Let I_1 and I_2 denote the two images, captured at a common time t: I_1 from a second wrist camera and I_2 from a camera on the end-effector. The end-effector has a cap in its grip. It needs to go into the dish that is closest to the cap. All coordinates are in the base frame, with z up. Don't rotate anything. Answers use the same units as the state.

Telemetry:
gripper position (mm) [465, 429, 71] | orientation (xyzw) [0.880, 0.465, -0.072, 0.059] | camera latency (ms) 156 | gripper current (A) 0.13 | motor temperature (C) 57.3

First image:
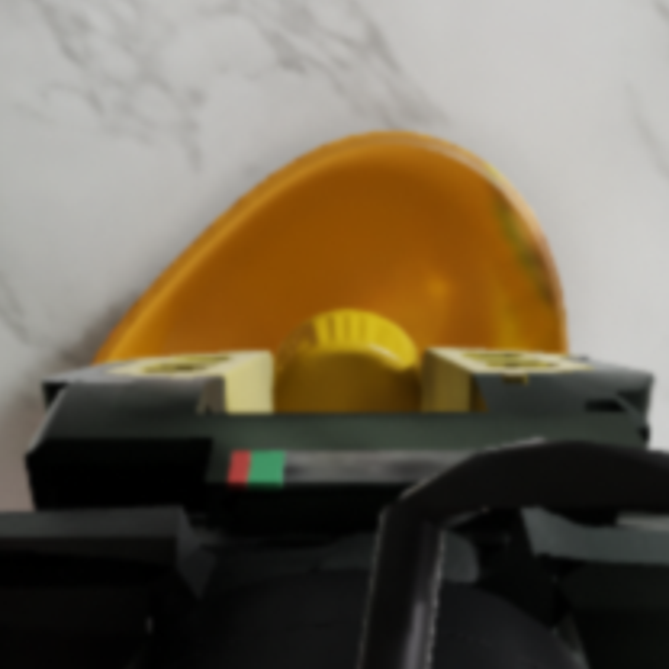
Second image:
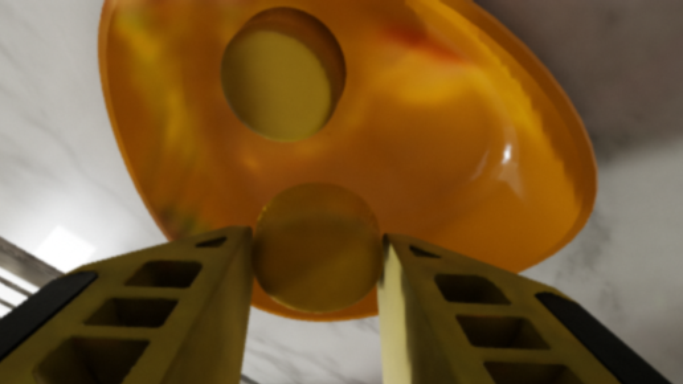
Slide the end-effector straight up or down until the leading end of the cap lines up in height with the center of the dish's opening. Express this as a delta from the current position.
[0, 0, -6]
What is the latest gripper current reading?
0.13 A
